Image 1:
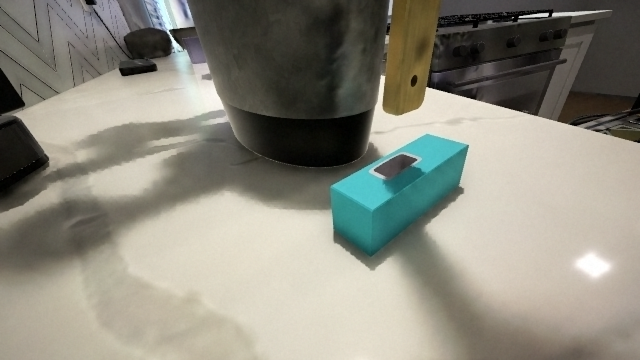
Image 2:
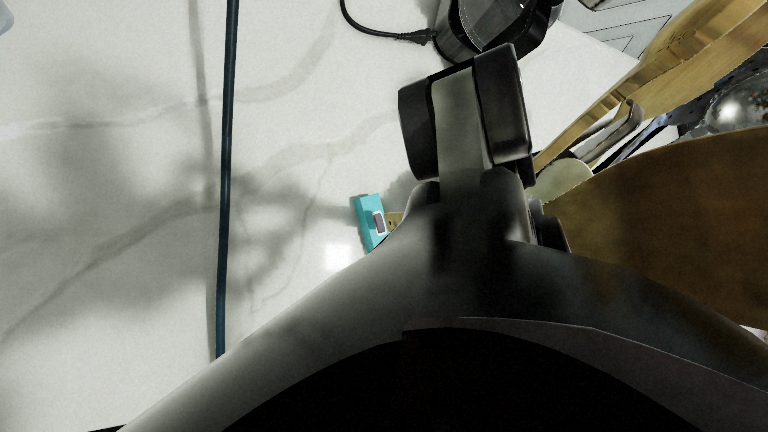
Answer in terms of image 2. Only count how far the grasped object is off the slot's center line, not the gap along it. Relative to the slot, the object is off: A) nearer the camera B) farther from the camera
A
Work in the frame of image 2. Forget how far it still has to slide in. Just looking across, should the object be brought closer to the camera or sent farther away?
farther away
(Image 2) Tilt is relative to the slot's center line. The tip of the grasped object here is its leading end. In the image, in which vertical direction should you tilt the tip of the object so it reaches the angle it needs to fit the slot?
Down
